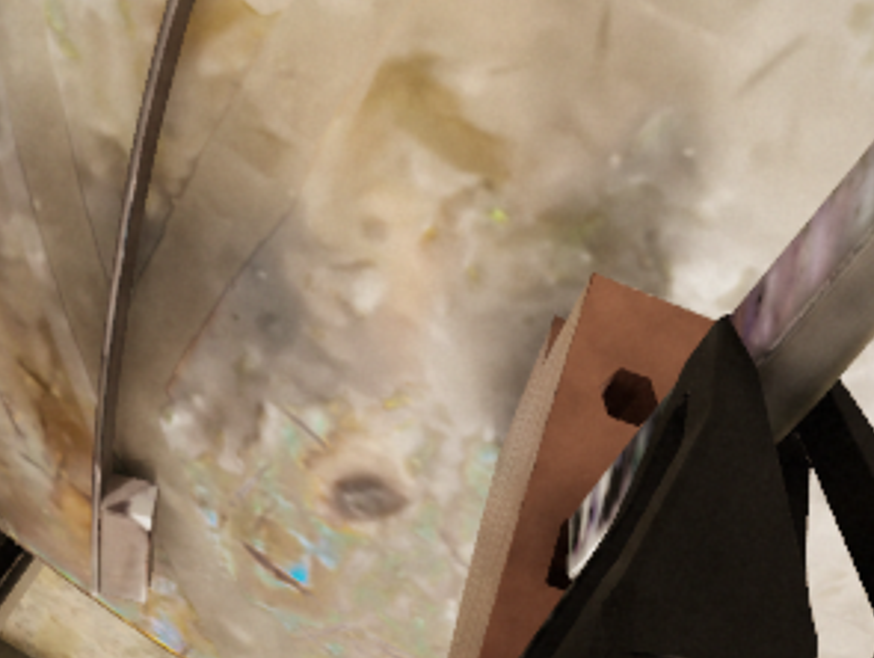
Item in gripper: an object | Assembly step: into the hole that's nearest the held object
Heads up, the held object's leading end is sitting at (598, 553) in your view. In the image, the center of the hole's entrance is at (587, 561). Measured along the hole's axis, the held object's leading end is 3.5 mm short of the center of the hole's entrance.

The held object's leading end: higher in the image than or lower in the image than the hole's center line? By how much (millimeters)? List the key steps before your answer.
Leading end at (598, 553), hole at (587, 561)
Gap along the axis ≈ 3.5 mm
Pushed straight in, it lands at (594, 557)
Its miss has a component of 4.3 px toward the top of the picture
Scale that way ≈ 4.25 px/mm
Offset = 4.3 / 4.25 = 1.0 mm
Answer: Higher, 1.0 mm
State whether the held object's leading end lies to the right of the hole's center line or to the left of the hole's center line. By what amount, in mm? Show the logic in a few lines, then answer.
Leading end at (598, 553), hole at (587, 561)
Gap along the axis ≈ 3.5 mm
Pushed straight in, it lands at (594, 557)
Its miss has a component of 6.4 px to the right
Scale that way ≈ 4.3 px/mm
Offset = 6.4 / 4.3 = 1.5 mm
Answer: Right, 1.5 mm
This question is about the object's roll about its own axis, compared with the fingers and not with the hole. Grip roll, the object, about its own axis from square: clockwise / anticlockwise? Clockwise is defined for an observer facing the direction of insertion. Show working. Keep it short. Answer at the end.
Across its leading end, its midline runs from (566, 548) to (629, 558)
Square in the fingers, that would run from (567, 543) to (628, 563)
So it's rolled about 10° anticlockwise
Answer: Anticlockwise
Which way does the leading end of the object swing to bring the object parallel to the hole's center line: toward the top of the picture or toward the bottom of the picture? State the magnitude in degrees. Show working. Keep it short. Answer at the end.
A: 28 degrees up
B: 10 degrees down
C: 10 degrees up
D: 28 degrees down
Leading end at (598, 553)
50 mm back along its center line: (695, 444)
If it were straight, that would be at (677, 484)
The difference has a component of 44.2 px toward the top of the picture
At about 5.26 px/mm, that's 44.2 / 5.26 = 8.4 mm
Its back end leans asin(8.4 / 50) = 10° that way, so its leading end points toward the bottom of the picture
Answer: C
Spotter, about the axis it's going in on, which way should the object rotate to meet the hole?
Clockwise
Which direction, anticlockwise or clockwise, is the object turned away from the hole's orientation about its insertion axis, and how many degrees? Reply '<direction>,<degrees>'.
anticlockwise,11
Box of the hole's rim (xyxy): [544, 516, 628, 605]
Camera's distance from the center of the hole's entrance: 20.7 cm
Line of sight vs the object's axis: 32 degrees
